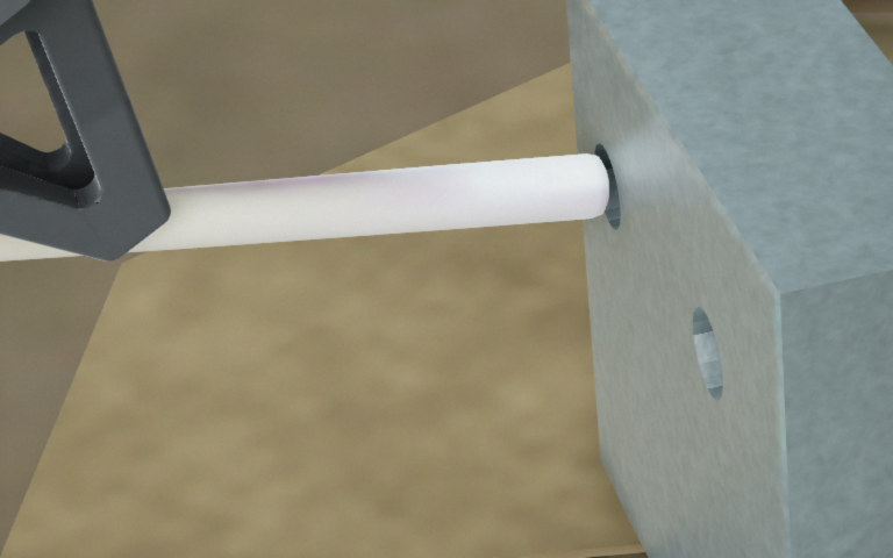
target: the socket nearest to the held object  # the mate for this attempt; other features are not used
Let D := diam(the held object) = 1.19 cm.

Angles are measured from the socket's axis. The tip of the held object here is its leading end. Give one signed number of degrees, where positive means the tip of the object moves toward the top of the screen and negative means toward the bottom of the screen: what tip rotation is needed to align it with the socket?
7

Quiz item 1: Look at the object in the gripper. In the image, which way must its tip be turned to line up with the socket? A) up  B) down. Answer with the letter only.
A

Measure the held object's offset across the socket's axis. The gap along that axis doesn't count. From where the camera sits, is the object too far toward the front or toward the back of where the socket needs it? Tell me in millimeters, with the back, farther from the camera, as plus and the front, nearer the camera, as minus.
-1.8 mm

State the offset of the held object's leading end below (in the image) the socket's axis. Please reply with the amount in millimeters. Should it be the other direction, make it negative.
-0.5

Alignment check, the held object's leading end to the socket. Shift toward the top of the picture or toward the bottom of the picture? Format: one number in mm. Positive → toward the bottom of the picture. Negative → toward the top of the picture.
0.5

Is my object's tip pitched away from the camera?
Yes.

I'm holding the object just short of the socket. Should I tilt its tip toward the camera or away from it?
Toward the camera.

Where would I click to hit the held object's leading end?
(601, 185)

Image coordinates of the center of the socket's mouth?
(607, 186)

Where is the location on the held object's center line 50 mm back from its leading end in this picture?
(338, 205)

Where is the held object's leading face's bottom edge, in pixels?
(604, 216)

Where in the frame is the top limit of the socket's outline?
(598, 142)

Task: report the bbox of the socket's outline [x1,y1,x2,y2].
[594, 143, 620, 229]

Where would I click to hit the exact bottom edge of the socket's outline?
(616, 230)

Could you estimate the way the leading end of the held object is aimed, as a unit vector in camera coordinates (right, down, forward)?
[0.96, -0.08, 0.27]

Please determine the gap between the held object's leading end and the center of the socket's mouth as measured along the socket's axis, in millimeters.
1.4 mm

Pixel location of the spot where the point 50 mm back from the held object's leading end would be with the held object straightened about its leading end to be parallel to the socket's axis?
(337, 239)

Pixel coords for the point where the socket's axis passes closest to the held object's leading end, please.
(600, 188)

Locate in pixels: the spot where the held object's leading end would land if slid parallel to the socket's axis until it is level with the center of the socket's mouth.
(609, 183)
